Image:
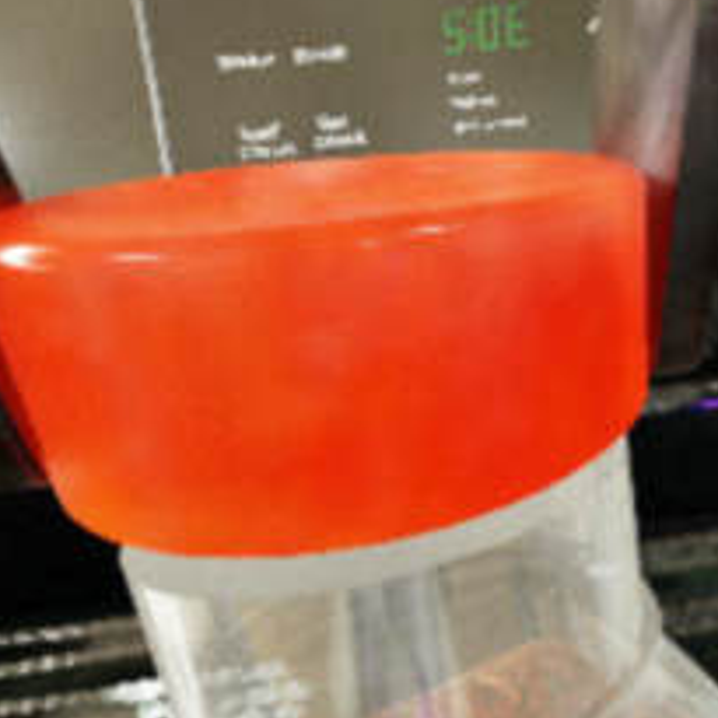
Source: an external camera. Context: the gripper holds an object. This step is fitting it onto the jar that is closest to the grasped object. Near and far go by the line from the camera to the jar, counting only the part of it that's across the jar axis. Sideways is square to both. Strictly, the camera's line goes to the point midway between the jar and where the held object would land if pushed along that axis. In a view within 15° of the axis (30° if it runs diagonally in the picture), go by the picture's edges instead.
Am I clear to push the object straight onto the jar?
Not yet. Tilt the object's upper end 10° farther from the camera, pivoting on its lower end. Then push it straight on.
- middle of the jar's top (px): [396, 467]
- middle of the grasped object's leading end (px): [383, 396]
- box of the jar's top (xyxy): [119, 399, 623, 594]
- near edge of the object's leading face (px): [414, 544]
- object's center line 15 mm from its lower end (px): [357, 255]
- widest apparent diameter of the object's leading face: 596 px
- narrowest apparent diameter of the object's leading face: 225 px
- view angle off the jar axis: 72°
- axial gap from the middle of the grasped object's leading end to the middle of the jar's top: 7.8 mm
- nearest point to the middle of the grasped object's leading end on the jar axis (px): [381, 397]
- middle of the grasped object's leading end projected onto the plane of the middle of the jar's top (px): [398, 466]
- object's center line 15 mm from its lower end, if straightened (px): [354, 252]
